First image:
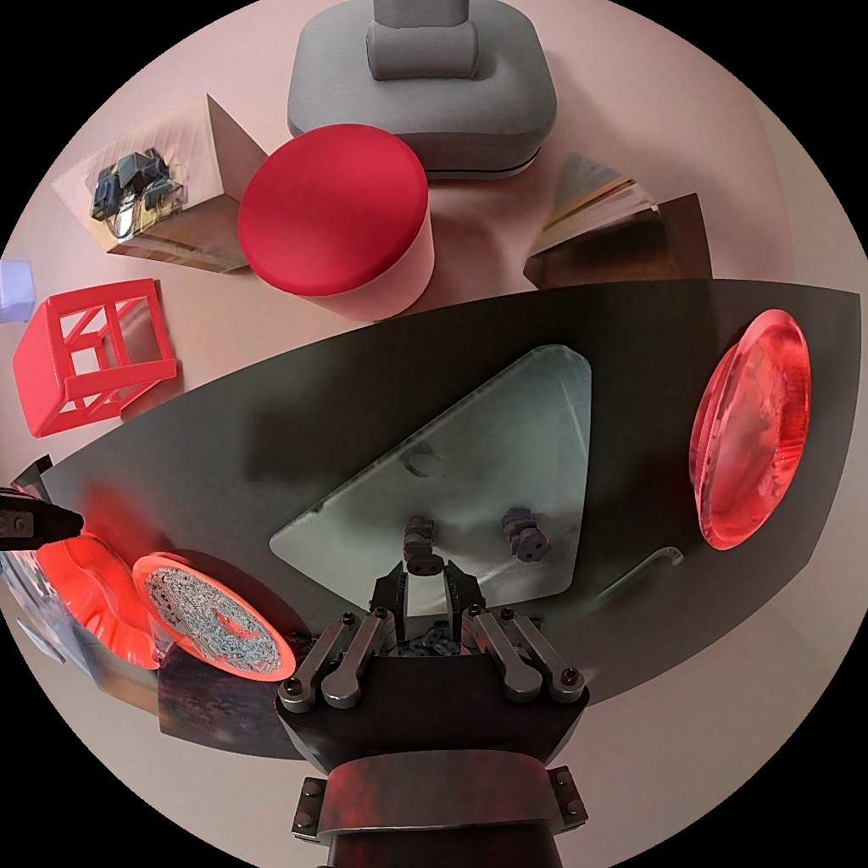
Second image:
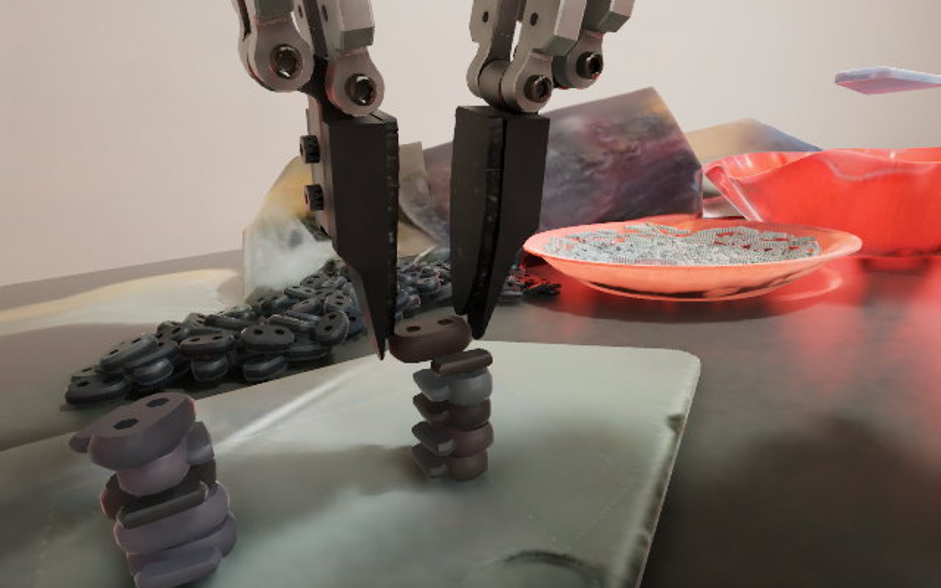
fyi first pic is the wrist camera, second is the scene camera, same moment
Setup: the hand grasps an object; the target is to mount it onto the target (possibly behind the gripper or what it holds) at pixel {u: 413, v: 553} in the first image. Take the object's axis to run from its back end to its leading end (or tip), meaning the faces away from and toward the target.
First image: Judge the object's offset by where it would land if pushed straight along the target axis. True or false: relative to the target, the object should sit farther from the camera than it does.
False
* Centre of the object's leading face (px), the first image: (425, 561)
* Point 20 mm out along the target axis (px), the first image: (413, 575)
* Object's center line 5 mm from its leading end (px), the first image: (425, 566)
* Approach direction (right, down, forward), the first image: [-0.04, -0.32, 0.95]
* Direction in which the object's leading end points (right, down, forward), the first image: [-0.06, -0.31, 0.95]
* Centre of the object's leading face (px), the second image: (431, 351)
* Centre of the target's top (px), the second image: (459, 364)
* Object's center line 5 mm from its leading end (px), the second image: (429, 333)
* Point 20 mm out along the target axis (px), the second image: (454, 292)
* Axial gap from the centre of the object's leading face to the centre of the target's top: 5 mm
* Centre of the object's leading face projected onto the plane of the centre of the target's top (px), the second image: (432, 367)
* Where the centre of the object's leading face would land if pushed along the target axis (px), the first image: (425, 556)
